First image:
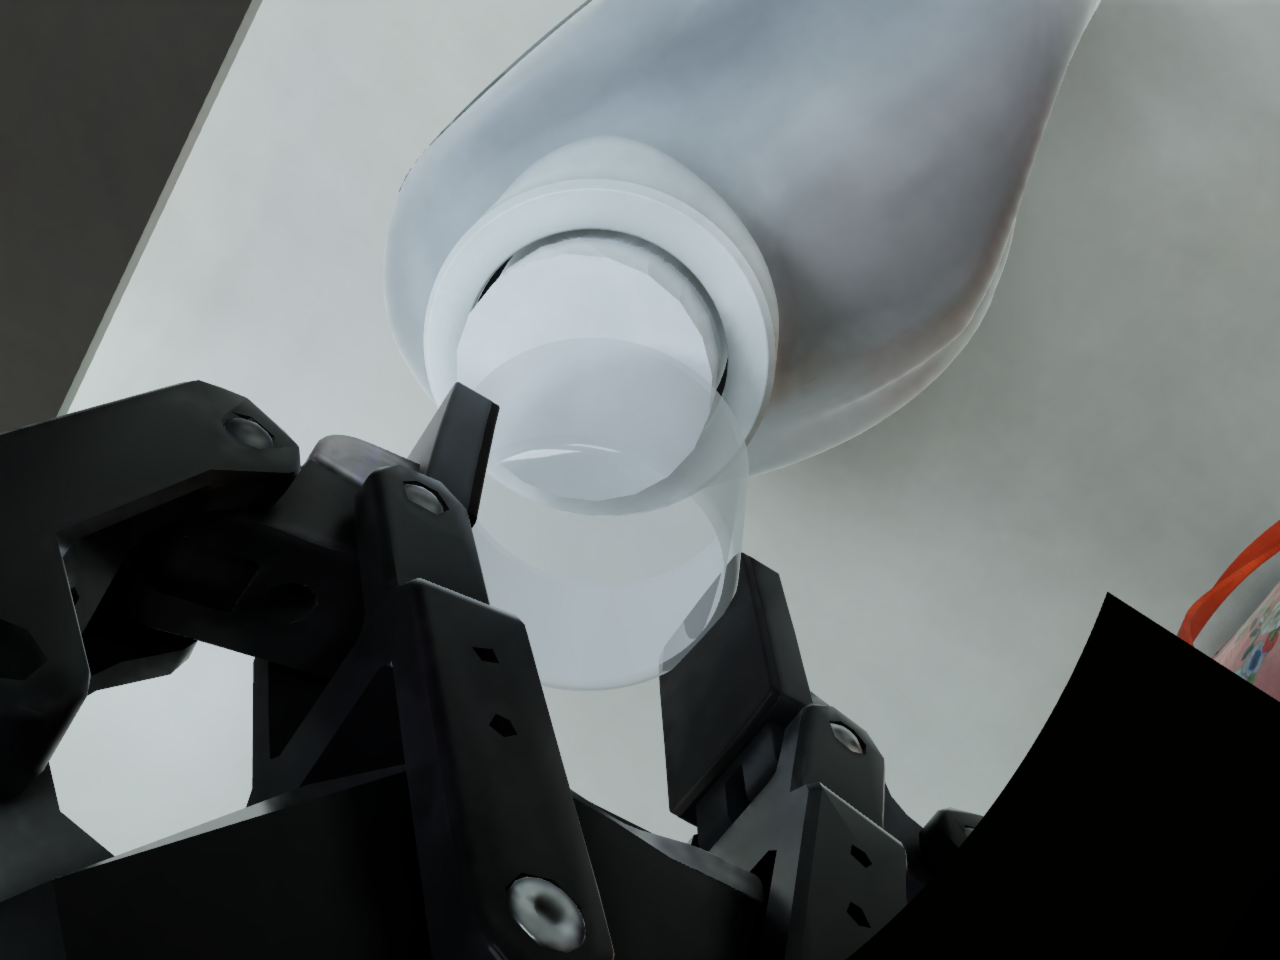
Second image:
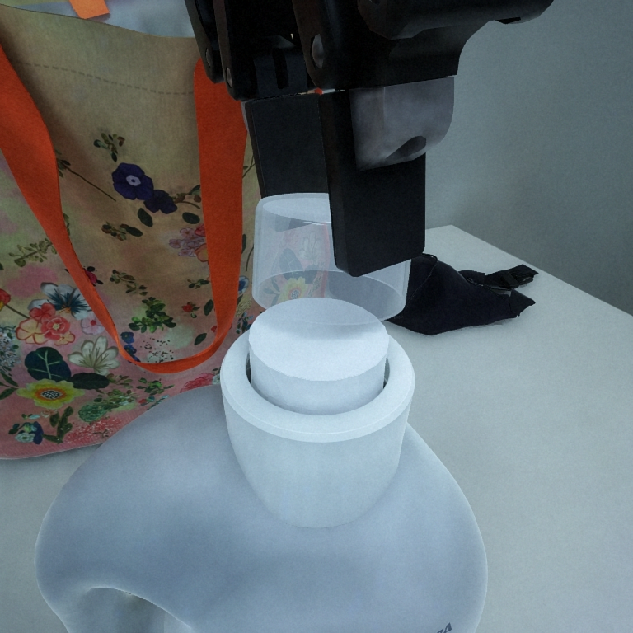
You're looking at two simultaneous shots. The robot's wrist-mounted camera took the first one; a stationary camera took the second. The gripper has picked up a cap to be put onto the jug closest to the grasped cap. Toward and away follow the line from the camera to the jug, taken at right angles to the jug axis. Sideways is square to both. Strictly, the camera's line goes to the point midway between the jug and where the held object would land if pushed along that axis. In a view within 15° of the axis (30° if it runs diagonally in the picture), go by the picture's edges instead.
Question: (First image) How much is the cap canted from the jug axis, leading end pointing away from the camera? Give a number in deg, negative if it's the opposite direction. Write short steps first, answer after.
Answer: If it were straight, the cap would be seen about 26° from end-on
It's seen about 34° from end-on
Its tail end leans 34 - 26 = 8° away from the camera, so its leading end points toward the camera
Answer: -8
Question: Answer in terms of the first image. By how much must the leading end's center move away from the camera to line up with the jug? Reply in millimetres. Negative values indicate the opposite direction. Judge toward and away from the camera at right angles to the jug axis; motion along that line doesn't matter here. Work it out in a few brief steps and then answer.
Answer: The first image: leading end at (598, 469), jug at (582, 382)
The second image: leading end at (328, 293), jug at (318, 332)
Let g be the gap along the axis, d the offset away from the first image's camera, and s the offset to the right in the first image
s ≈ 8.4 mm
In the first image it looks 10.1 mm out along the axis: 0.38 g + 0.92 d - 0.05 s = 10.1
In the second image it looks 11.8 mm out along the axis: 0.8 g + 0.35 d + 0.48 s = 11.8
Solving: g = 5.7 mm, d = 9.1 mm
Answer: -9.1
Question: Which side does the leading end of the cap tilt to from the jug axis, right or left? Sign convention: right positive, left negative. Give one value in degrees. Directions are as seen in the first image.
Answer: -8
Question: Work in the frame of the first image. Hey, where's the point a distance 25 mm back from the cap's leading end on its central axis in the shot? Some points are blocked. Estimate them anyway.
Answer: (577, 569)
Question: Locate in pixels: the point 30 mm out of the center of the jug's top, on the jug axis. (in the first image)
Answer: (537, 457)
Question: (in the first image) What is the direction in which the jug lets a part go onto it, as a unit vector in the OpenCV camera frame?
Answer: [0.16, -0.40, 0.90]
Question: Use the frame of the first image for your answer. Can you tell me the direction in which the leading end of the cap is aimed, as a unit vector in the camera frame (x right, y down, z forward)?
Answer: [0.09, -0.55, 0.83]
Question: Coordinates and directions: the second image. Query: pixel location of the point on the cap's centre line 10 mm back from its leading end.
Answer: (331, 261)
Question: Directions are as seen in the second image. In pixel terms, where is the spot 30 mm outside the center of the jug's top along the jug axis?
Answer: (323, 234)
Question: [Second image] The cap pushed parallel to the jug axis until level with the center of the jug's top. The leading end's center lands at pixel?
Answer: (327, 309)
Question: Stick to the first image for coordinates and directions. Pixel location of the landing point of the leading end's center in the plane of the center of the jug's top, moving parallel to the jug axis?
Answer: (605, 455)
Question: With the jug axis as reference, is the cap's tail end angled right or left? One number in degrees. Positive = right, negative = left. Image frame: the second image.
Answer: 1
